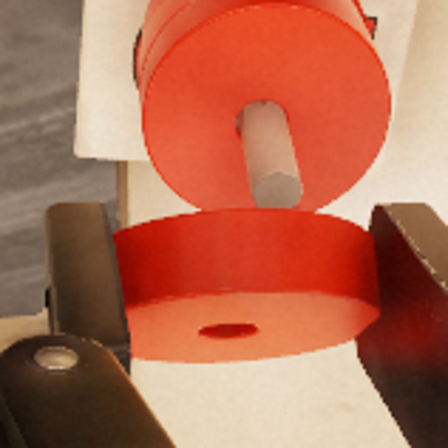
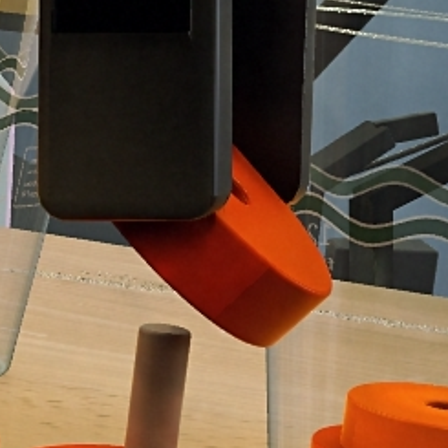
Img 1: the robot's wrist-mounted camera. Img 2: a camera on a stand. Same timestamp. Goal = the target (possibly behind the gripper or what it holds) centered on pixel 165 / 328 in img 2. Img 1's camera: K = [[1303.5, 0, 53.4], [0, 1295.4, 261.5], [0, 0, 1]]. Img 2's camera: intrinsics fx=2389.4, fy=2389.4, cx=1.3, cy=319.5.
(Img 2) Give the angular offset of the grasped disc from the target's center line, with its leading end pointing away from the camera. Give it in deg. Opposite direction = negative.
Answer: 8
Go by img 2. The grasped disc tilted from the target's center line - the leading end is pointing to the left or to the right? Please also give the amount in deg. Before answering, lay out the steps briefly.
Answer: Leading end at (171, 237)
10 mm back along its center line: (229, 183)
If it were straight, that would be at (181, 157)
The difference has a component of 51.1 px to the right
At about 8.16 px/mm, that's 51.1 / 8.16 = 6.3 mm
Its rear end leans asin(6.3 / 10) = 39° that way, so its leading end points to the left
So: 39 degrees left
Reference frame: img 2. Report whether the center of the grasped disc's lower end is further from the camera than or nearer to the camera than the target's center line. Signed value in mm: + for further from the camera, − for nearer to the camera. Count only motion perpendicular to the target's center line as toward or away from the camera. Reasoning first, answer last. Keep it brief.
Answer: Img 2: leading end at (171, 237), target at (165, 328)
Img 1: leading end at (226, 254), target at (277, 194)
Let g be the gap along the axis, d the offset away from img 2's camera, and s the offset to the right in img 2
s ≈ -0.7 mm
In img 2 it looks 11.3 mm out along the axis: 0.98 g + 0.2 d = 11.3
In img 1 it looks -7.8 mm across the axis (right is positive): 1.0 d + 0.01 s = -7.8
Solving: g = 13.1 mm, d = -7.8 mm
So: -7.8
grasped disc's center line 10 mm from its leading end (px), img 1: (232, 329)
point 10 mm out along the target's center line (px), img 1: (285, 233)
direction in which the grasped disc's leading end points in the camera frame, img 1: [-0.03, -0.95, 0.30]
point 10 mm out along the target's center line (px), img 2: (175, 251)
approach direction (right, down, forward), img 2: [-0.11, 0.97, 0.20]
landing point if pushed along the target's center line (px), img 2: (158, 339)
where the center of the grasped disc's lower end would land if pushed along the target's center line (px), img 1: (219, 202)
